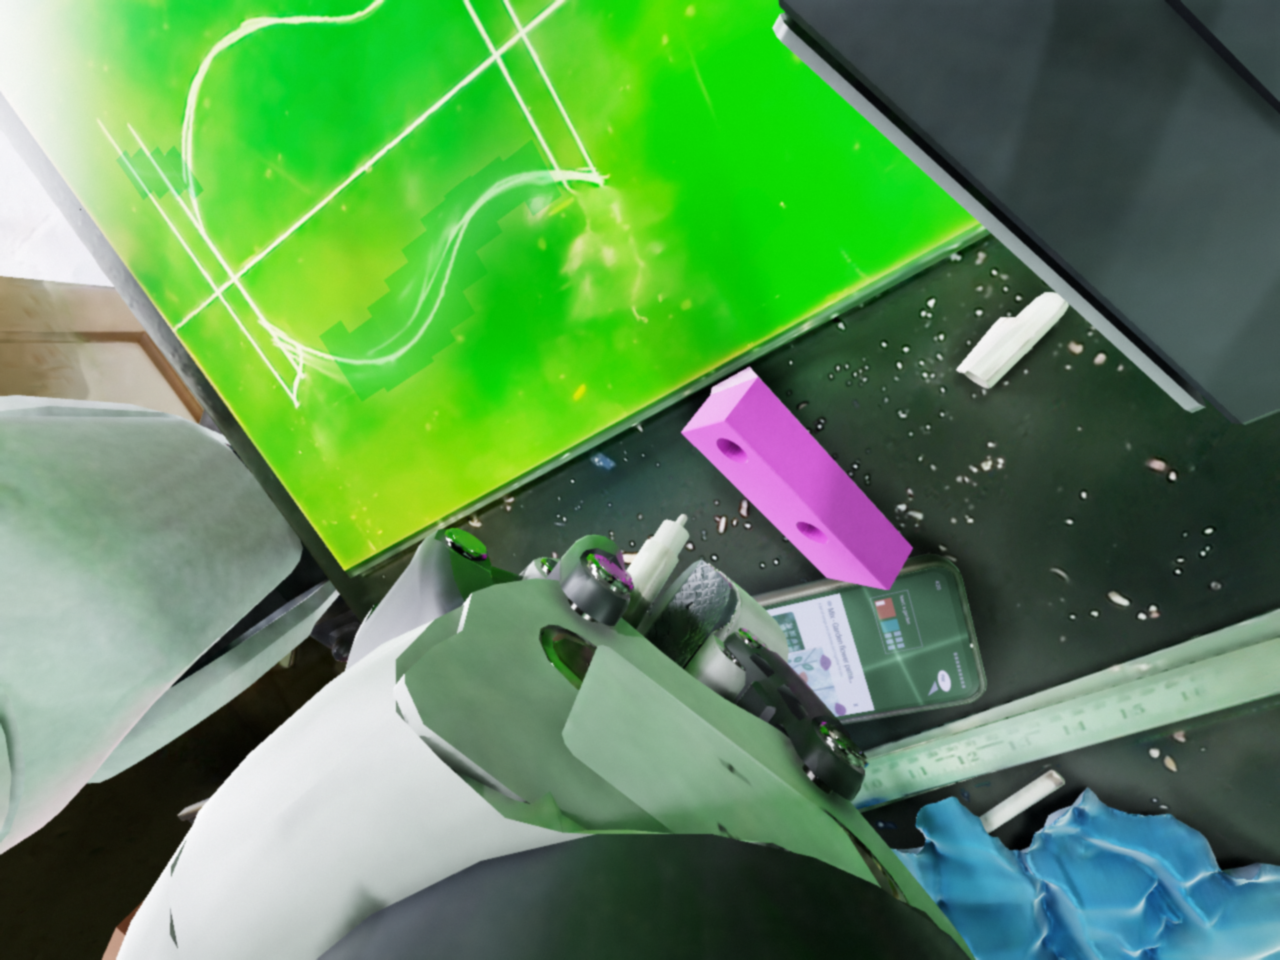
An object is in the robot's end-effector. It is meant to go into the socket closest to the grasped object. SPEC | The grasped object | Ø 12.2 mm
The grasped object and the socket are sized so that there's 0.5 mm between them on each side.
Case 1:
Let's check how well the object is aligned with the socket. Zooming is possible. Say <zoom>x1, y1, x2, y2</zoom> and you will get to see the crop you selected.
<zoom>560, 370, 840, 650</zoom>
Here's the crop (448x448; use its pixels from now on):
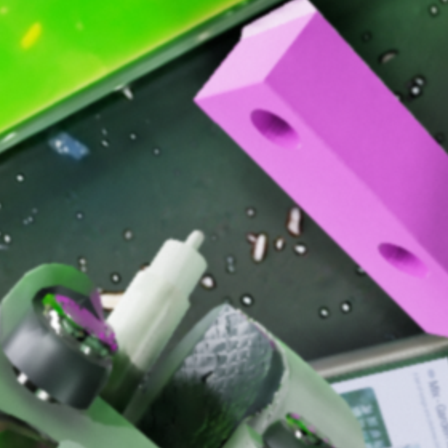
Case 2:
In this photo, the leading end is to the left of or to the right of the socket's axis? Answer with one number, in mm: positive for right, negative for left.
0.3
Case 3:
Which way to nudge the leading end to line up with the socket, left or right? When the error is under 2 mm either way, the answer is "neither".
neither
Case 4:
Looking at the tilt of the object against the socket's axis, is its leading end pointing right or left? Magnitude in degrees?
4° left
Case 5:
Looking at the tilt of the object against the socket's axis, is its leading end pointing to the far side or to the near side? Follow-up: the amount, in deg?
8° to the far side
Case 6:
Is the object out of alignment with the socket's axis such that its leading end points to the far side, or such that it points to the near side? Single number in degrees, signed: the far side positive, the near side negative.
8
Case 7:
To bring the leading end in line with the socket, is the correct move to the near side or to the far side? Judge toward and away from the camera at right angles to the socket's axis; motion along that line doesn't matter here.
far side
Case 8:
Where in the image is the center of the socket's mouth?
[275, 129]
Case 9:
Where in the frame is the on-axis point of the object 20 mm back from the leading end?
[150, 309]
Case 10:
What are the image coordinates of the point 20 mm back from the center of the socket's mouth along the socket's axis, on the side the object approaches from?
[224, 197]
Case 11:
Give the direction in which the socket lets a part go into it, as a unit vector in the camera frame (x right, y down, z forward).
[0.60, -0.75, 0.27]
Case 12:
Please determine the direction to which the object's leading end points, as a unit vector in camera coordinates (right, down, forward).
[0.53, -0.74, 0.41]
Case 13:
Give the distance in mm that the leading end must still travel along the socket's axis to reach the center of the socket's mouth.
29.9 mm
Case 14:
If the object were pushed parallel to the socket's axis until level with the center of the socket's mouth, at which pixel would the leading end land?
[278, 127]
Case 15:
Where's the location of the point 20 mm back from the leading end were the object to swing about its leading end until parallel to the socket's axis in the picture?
[143, 308]
